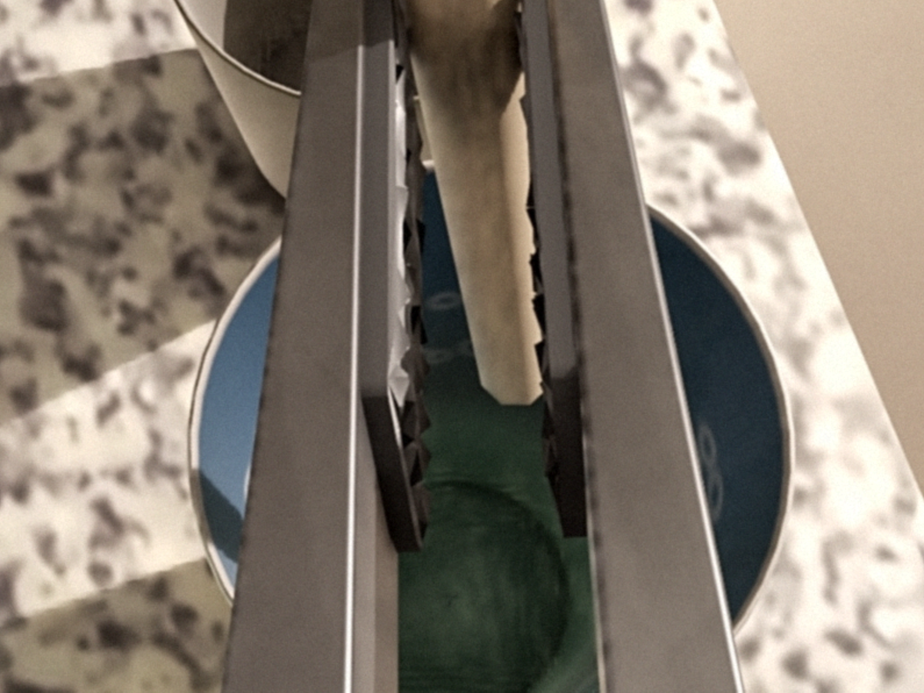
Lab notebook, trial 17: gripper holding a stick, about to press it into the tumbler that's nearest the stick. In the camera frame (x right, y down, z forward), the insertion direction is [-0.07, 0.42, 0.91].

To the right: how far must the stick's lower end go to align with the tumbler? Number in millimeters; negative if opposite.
-0.8
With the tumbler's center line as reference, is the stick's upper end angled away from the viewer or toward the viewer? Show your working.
Lower end at (515, 371)
50 mm back along its center line: (498, 255)
If it were straight, that would be at (547, 252)
The difference has a component of 14.9 px toward the viewer
At about 7.61 px/mm, that's 14.9 / 7.61 = 2.0 mm
Its upper end leans asin(2.0 / 50) = 2° that way, so its lower end points away from the viewer
=> Toward
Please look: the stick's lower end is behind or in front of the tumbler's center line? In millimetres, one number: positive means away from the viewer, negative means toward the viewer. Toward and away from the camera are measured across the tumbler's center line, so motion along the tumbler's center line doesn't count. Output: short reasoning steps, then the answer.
Lower end at (515, 371), tumbler at (494, 432)
Gap along the axis ≈ 1.7 mm
Pushed straight in, it lands at (515, 374)
Its miss has a component of 61.4 px away from the viewer
Scale that way ≈ 6.52 px/mm
Offset = 61.4 / 6.52 = 9.4 mm
=> +9.4
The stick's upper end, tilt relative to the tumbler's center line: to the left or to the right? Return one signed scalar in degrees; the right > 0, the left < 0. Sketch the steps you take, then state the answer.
Lower end at (515, 371)
50 mm back along its center line: (498, 255)
If it were straight, that would be at (547, 252)
The difference has a component of 46.5 px to the left
At about 8.15 px/mm, that's 46.5 / 8.15 = 5.7 mm
Its upper end leans asin(5.7 / 50) = 7° that way, so its lower end points to the right
=> -7
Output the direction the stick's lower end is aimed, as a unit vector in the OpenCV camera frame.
[0.05, 0.41, 0.91]
